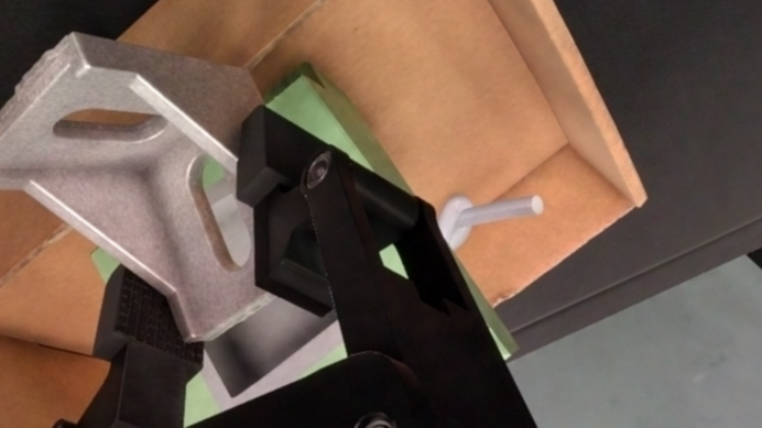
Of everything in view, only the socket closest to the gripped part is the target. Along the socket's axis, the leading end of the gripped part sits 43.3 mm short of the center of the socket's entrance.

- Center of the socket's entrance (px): (243, 282)
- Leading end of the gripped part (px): (235, 197)
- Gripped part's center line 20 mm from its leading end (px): (154, 199)
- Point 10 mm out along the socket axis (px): (224, 282)
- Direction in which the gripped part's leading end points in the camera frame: [0.61, 0.08, 0.79]
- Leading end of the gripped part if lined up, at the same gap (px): (143, 283)
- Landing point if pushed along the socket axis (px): (316, 215)
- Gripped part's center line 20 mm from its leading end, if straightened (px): (179, 185)
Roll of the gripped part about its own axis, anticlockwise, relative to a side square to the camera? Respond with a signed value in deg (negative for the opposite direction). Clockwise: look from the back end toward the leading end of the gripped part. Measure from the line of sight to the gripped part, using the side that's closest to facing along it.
29
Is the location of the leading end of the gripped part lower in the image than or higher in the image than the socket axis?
Higher
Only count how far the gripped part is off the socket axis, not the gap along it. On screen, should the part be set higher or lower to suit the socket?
lower
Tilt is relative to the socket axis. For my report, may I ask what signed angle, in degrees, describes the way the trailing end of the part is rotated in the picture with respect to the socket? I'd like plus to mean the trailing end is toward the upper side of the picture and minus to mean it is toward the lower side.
-7°
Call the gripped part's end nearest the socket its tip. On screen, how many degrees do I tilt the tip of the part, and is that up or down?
7°, down
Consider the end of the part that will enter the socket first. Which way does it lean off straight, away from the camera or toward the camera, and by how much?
Toward the camera, 15°
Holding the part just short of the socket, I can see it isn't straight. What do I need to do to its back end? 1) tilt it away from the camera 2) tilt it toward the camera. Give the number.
2
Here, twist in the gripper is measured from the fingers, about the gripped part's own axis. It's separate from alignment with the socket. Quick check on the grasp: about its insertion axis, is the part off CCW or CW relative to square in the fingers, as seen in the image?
CW
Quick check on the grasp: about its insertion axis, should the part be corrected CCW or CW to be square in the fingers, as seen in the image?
CCW
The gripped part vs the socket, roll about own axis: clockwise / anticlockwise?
Clockwise
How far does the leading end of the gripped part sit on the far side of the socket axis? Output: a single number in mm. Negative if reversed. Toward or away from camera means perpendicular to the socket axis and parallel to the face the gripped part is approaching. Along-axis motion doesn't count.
-18
